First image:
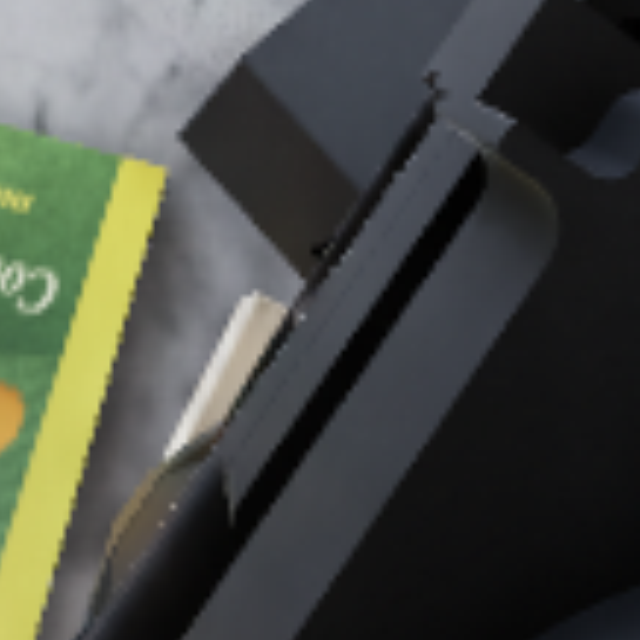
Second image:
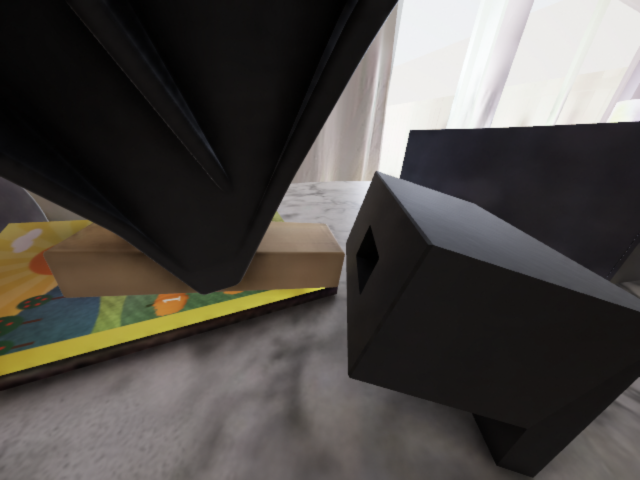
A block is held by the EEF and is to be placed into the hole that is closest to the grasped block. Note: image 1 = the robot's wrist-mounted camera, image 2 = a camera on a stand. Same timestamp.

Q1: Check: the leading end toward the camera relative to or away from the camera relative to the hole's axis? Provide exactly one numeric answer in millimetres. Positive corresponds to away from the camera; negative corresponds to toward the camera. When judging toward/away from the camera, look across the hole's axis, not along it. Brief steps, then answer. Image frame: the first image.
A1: The first image: leading end at [309, 326], hole at [372, 295]
The second image: leading end at [332, 252], hole at [365, 256]
Let g be the gap along the axis, d the offset away from the first image's camera, and s the offset to the right in the first image
s ≈ -4.7 mm
In the first image it looks 11.7 mm out along the axis: 0.91 g + 0.41 d + 0.01 s = 11.7
In the second image it looks 2.4 mm across the axis (down is positive): 0.96 d + 0.28 s = 2.4
Solving: g = 11.2 mm, d = 3.9 mm
=> 3.9
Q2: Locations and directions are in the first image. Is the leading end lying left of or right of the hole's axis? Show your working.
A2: Leading end at [309, 326], hole at [372, 295]
Gap along the axis ≈ 11.1 mm
Pushed straight in, it lands at [347, 283]
Its miss has a component of 26.2 px left
Scale that way ≈ 5.6 px/mm
Offset = 26.2 / 5.6 = 4.7 mm
=> left
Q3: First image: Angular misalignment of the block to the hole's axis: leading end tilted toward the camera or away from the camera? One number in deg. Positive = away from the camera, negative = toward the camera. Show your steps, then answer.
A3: If it were straight, the block would be seen about 70° from end-on
It's seen about 82° from end-on
Its rear end leans 82 - 70 = 12° away from the camera, so its leading end points toward the camera
=> -12
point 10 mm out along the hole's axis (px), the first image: [338, 335]
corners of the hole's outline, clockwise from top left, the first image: [309, 250], [341, 232], [441, 344], [401, 353]
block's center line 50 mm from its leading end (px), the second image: [184, 252]
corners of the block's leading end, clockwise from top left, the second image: [327, 222], [346, 253], [338, 288], [322, 252]
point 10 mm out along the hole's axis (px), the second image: [339, 248]
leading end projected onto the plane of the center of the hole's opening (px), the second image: [359, 261]
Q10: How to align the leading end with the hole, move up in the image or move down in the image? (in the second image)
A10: up
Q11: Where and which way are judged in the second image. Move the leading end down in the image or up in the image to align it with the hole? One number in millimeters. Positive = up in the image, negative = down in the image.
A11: 2.4
